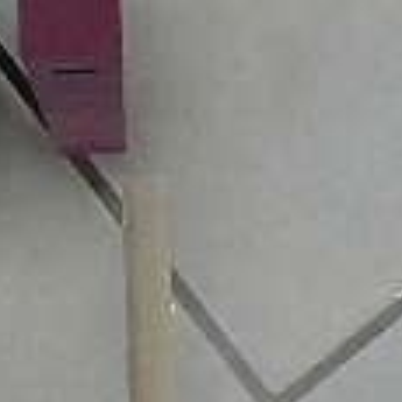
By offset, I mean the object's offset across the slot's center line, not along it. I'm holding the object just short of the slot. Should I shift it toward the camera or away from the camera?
I should shift it toward the camera.
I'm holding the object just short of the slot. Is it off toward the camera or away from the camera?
It's off away from the camera.
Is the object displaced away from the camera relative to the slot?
Yes
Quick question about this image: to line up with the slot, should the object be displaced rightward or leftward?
It should be displaced leftward.
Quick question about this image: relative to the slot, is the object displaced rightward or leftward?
It's displaced rightward.
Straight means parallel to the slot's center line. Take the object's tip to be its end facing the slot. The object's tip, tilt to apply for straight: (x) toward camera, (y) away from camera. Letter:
x
